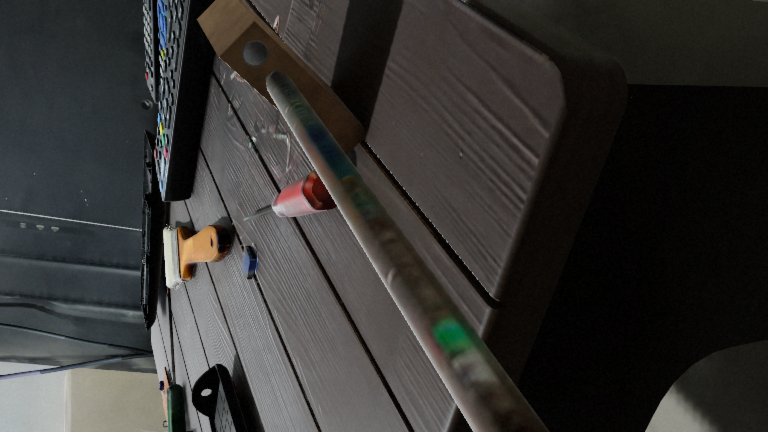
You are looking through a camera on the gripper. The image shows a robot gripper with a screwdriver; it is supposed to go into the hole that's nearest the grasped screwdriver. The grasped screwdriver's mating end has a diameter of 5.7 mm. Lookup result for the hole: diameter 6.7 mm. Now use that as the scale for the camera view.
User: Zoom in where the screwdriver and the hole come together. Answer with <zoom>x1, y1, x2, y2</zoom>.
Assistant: <zoom>180, 10, 350, 180</zoom>
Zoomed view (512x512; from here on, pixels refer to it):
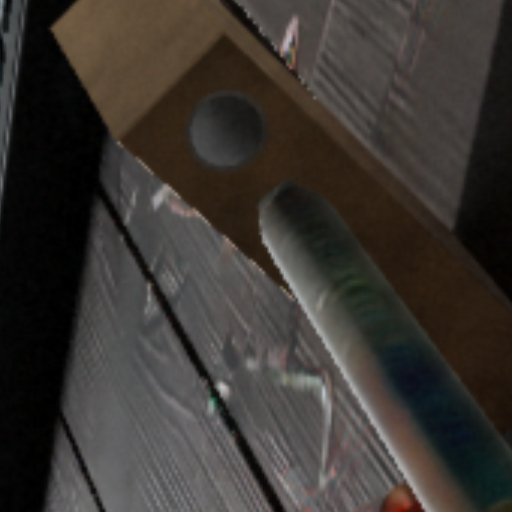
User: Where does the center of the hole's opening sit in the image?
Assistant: [227, 131]
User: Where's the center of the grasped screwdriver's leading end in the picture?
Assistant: [275, 191]
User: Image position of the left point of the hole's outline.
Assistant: [190, 136]
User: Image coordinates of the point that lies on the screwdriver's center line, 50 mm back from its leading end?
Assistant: [423, 414]
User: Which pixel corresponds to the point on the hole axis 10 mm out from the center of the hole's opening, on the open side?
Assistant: [254, 170]
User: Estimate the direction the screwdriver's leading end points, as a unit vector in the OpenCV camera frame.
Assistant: [-0.30, -0.42, 0.86]
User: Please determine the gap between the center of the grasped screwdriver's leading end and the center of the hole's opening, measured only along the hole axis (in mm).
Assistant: 35.0 mm
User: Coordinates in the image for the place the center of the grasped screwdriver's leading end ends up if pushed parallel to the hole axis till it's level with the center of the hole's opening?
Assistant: [174, 47]
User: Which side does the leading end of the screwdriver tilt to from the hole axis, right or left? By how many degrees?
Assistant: Right, 4°
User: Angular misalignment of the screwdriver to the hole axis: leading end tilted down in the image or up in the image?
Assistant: Down
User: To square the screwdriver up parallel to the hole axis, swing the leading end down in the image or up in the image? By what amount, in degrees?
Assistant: Up, 7°
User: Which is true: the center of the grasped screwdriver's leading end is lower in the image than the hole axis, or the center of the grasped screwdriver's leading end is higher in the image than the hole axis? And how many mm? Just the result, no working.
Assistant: Higher, 8.4 mm
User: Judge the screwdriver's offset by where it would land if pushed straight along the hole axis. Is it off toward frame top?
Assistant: Yes
